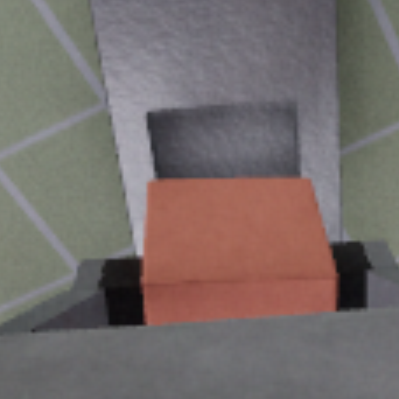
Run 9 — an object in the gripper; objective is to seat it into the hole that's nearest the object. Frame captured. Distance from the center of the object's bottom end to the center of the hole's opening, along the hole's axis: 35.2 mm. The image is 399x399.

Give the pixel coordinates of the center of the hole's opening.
(228, 170)
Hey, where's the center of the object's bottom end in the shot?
(232, 246)
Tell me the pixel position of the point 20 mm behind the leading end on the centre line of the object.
(235, 304)
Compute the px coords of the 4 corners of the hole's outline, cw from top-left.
(144, 111), (296, 97), (303, 223), (164, 237)
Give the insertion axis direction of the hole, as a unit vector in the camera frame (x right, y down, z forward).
[-0.11, -0.54, 0.84]
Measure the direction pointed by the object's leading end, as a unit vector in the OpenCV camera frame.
[-0.10, -0.53, 0.84]
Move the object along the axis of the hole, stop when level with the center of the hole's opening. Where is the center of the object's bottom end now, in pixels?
(226, 163)
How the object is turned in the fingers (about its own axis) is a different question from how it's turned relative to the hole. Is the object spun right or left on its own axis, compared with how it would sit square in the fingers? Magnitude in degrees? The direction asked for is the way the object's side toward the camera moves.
right, 2 degrees
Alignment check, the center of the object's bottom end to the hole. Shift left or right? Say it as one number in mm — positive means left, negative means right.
-0.3
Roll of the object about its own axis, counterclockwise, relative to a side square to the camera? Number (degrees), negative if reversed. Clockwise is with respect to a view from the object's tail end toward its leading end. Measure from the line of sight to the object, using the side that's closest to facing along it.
-1
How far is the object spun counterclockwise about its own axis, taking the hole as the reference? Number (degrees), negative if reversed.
-4
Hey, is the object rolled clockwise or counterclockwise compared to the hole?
clockwise
